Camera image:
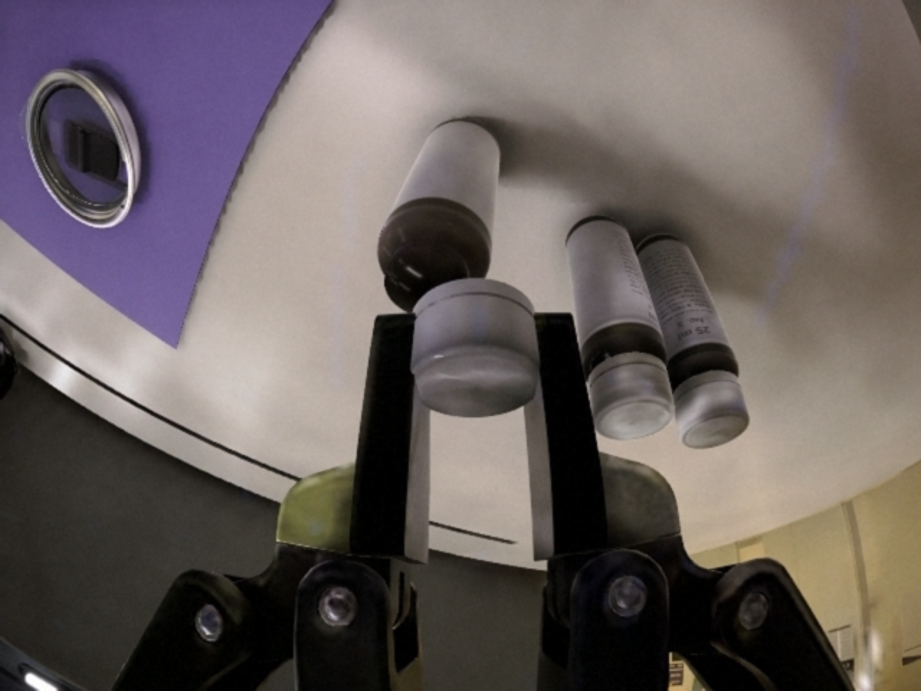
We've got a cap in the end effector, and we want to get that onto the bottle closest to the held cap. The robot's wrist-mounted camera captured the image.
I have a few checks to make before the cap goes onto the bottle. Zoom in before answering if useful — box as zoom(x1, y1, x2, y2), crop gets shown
zoom(310, 180, 630, 500)
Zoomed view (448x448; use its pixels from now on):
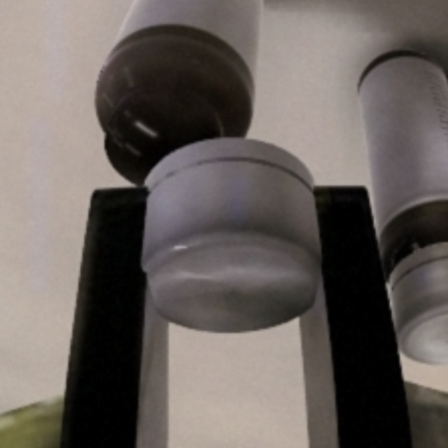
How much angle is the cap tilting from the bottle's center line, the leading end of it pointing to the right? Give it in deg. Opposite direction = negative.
-7
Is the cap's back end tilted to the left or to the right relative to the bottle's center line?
right
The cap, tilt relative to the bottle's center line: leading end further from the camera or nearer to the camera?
nearer
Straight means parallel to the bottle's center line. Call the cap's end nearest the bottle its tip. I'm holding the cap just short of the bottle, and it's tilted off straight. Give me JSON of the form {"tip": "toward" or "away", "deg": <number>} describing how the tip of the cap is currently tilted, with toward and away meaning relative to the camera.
{"tip": "toward", "deg": 2}
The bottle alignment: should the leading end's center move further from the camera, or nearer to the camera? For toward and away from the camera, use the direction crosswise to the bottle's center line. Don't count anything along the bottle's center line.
further
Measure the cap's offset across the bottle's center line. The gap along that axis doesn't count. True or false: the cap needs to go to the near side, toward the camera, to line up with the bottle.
False
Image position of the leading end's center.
(229, 198)
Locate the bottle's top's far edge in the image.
(156, 192)
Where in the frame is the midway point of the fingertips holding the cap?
(230, 232)
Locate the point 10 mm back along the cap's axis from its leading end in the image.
(231, 266)
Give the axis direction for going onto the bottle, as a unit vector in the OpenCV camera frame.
[0.11, -0.76, 0.64]
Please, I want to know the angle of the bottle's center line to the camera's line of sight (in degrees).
43 degrees
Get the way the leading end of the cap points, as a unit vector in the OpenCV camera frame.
[-0.01, -0.80, 0.60]
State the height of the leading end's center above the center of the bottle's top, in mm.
8.6 mm
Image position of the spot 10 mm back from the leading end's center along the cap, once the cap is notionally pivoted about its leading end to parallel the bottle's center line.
(221, 263)
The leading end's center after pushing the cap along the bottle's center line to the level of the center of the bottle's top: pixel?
(235, 152)
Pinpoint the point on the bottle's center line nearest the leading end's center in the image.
(149, 198)
